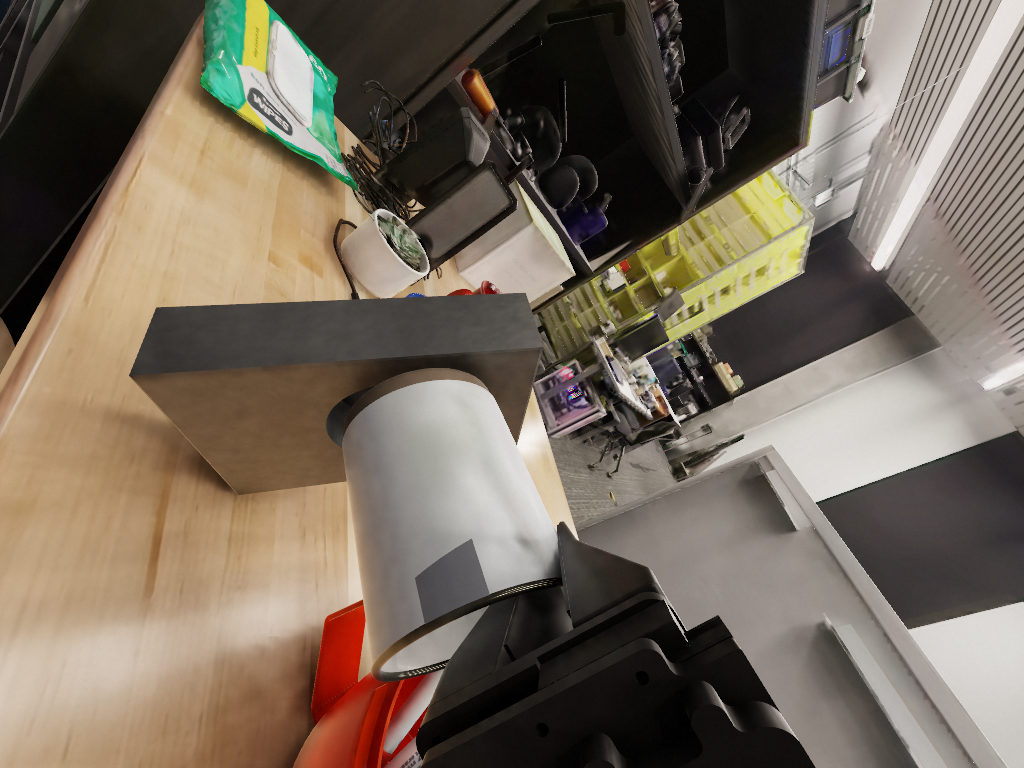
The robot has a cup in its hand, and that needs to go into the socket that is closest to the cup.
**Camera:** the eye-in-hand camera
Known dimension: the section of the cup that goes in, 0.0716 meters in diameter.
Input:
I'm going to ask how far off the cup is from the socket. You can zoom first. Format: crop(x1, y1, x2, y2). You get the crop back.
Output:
crop(80, 238, 610, 768)
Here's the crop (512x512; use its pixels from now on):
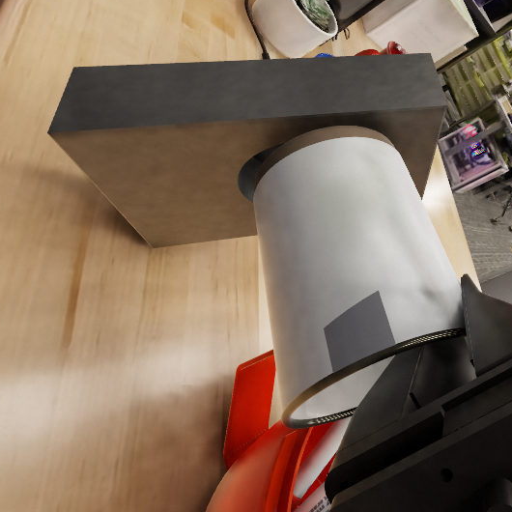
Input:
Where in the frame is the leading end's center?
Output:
(328, 172)
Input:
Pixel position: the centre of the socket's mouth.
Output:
(311, 180)
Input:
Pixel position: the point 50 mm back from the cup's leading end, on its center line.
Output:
(356, 264)
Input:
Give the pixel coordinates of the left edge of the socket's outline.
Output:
(238, 187)
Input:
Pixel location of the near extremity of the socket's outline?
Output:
(306, 138)
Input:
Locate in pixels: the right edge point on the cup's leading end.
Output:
(394, 158)
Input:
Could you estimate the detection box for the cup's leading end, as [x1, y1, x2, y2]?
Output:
[254, 123, 393, 213]
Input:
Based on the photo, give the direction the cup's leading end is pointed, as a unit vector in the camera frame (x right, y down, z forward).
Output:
[-0.36, -0.72, 0.60]
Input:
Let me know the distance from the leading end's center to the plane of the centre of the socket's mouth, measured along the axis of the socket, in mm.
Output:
9 mm
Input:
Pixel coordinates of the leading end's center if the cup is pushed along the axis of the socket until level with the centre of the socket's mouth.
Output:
(326, 157)
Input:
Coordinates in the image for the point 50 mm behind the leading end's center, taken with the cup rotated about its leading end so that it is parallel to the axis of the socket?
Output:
(337, 272)
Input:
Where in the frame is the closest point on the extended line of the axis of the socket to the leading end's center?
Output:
(311, 194)
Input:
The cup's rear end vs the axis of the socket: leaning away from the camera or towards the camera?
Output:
Towards
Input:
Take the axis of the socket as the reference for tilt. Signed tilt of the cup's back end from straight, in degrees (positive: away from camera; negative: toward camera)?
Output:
-5°
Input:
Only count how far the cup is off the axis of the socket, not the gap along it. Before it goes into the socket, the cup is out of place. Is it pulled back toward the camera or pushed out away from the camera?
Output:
Pulled back
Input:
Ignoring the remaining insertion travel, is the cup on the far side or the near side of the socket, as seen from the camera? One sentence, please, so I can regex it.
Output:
It is on the near side.
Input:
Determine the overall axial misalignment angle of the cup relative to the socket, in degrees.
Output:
10°
